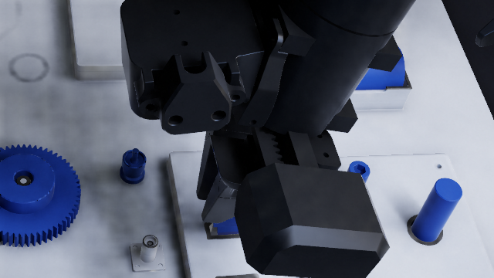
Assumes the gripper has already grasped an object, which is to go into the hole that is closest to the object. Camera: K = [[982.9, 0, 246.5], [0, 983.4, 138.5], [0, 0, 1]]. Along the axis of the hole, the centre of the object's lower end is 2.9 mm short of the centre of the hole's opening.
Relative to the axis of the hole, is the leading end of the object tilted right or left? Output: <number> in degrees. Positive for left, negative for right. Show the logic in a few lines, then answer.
Leading end at [231, 228]
10 mm back along its center line: [231, 217]
If it were straight, that would be at [235, 218]
The difference has a component of 3.1 px left
At about 1.83 px/mm, that's 3.1 / 1.83 = 1.7 mm
Its tail end leans asin(1.7 / 10) = 10° that way, so its leading end points right
=> -10

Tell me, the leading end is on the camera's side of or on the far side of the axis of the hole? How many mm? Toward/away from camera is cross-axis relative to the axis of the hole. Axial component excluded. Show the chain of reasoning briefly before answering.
Leading end at [231, 228], hole at [225, 227]
Gap along the axis ≈ 2.9 mm
Pushed straight in, it lands at [230, 231]
Its miss has a component of 2.5 px towards the camera
Scale that way ≈ 1.47 px/mm
Offset = 2.5 / 1.47 = 1.7 mm
=> 1.7 mm to the camera's side

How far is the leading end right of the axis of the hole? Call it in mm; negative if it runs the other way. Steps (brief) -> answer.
Leading end at [231, 228], hole at [225, 227]
Gap along the axis ≈ 2.9 mm
Pushed straight in, it lands at [230, 231]
Its miss has a component of 6.2 px right
Scale that way ≈ 1.8 px/mm
Offset = 6.2 / 1.8 = 3.4 mm
=> +3.4

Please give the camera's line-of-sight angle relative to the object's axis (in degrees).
36

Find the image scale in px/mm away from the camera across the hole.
1.5

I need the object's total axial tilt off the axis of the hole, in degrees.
10
